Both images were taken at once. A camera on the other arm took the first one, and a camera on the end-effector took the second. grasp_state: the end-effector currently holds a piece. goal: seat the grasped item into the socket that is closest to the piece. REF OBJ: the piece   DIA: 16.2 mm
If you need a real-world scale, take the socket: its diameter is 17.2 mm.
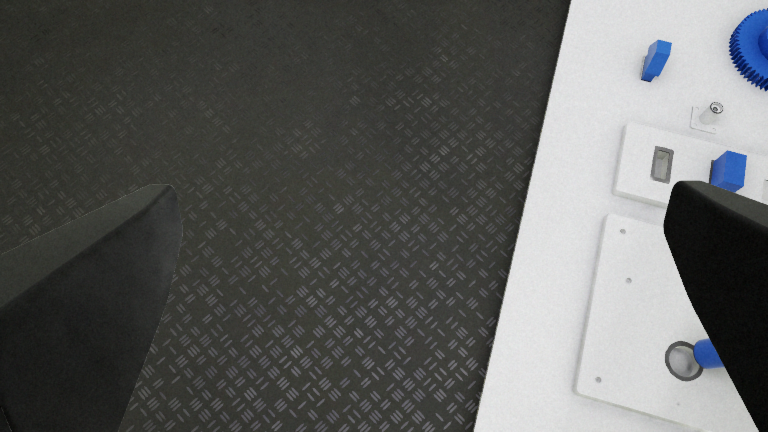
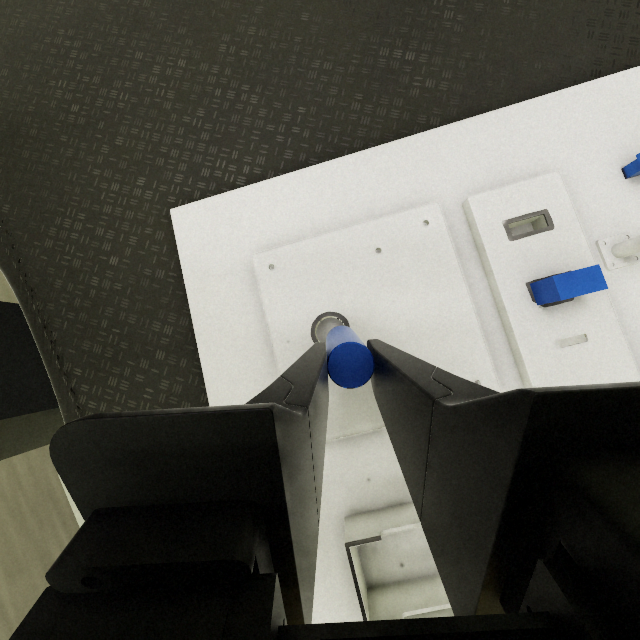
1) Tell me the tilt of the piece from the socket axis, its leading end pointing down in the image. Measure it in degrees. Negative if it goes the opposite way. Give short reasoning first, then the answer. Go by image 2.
Leading end at [341, 340]
30 mm back along its center line: [346, 353]
If it were straight, that would be at [340, 339]
The difference has a component of 14.1 px down in the image
At about 2.48 px/mm, that's 14.1 / 2.48 = 5.7 mm
Its back end leans asin(5.7 / 30) = 11° that way, so its leading end points up in the image
So: -11
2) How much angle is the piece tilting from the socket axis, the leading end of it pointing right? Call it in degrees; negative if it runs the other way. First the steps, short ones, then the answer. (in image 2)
Leading end at [341, 340]
30 mm back along its center line: [346, 353]
If it were straight, that would be at [340, 339]
The difference has a component of 5.4 px right
At about 2.47 px/mm, that's 5.4 / 2.47 = 2.2 mm
Its back end leans asin(2.2 / 30) = 4° that way, so its leading end points left
So: -4
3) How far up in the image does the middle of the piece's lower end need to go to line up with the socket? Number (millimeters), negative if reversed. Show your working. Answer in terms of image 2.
Leading end at [341, 340], socket at [330, 331]
Gap along the axis ≈ 9.1 mm
Pushed straight in, it lands at [341, 341]
Its miss has a component of 9.9 px down in the image
Scale that way ≈ 1.82 px/mm
Offset = 9.9 / 1.82 = 5.4 mm
So: 5.4
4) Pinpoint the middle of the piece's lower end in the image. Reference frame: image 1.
[705, 354]
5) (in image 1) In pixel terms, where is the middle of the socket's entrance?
[684, 361]
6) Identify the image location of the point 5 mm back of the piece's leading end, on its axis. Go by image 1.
[711, 353]
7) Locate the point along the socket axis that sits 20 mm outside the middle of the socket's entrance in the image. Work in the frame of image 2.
[328, 329]
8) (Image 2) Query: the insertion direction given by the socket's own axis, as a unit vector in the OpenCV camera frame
[0.09, 0.10, 0.99]
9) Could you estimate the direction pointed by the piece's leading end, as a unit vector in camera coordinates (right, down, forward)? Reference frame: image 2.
[0.02, -0.09, 1.00]
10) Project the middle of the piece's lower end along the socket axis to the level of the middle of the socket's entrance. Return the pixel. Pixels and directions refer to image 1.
[697, 356]
